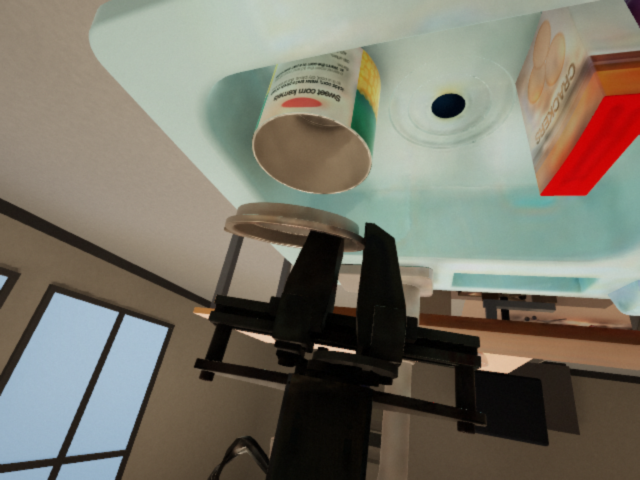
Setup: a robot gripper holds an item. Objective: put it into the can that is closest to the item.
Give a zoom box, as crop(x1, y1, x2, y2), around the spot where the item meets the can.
crop(200, 80, 440, 320)
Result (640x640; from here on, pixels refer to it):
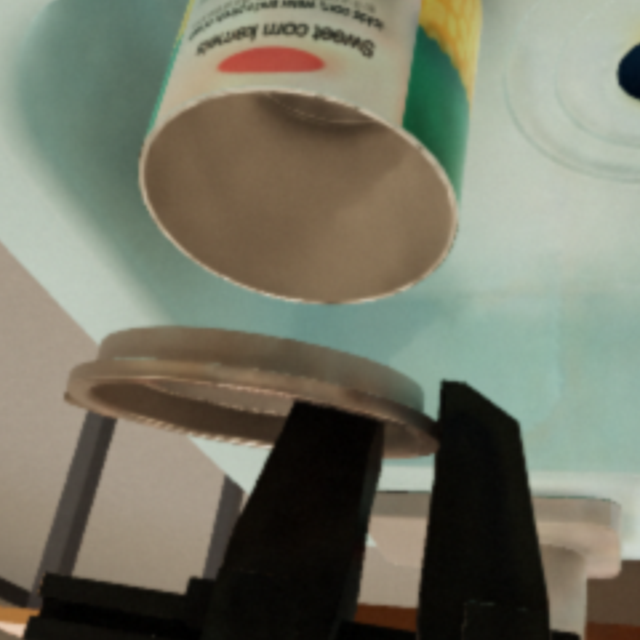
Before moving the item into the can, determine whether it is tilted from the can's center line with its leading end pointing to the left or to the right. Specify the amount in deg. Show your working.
Leading end at (264, 374)
10 mm back along its center line: (254, 432)
If it were straight, that would be at (252, 427)
The difference has a component of 3.3 px to the right
At about 6.04 px/mm, that's 3.3 / 6.04 = 0.5 mm
Its back end leans asin(0.5 / 10) = 3° that way, so its leading end points to the left
Answer: Left, 3 degrees
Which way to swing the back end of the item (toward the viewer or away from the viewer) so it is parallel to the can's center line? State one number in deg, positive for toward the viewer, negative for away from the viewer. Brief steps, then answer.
If it were straight, the item would be seen about 62° from end-on
It's seen about 78° from end-on
Its back end leans 78 - 62 = 16° away from the viewer, so its leading end points toward the viewer
Answer: 16
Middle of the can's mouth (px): (296, 213)
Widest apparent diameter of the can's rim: 312 px
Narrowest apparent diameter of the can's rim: 201 px
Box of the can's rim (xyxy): [144, 92, 451, 302]
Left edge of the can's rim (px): (143, 177)
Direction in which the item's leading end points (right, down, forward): [0.14, -0.98, 0.16]
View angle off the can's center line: 52 degrees
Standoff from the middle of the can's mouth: 34.6 mm
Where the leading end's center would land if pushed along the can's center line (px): (298, 213)
